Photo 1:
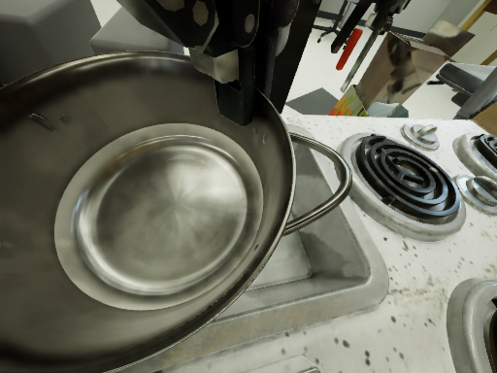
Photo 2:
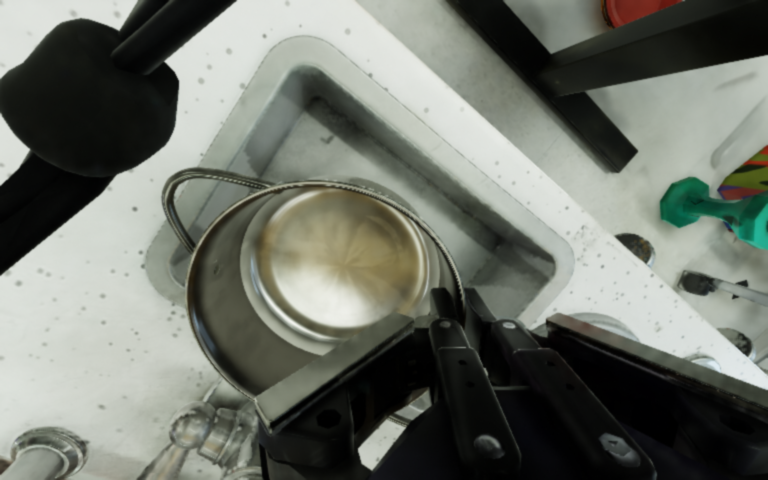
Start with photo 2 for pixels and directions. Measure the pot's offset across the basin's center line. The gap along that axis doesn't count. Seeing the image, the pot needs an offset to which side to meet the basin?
The right

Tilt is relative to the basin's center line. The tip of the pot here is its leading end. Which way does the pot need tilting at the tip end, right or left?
Left

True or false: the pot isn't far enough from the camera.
True
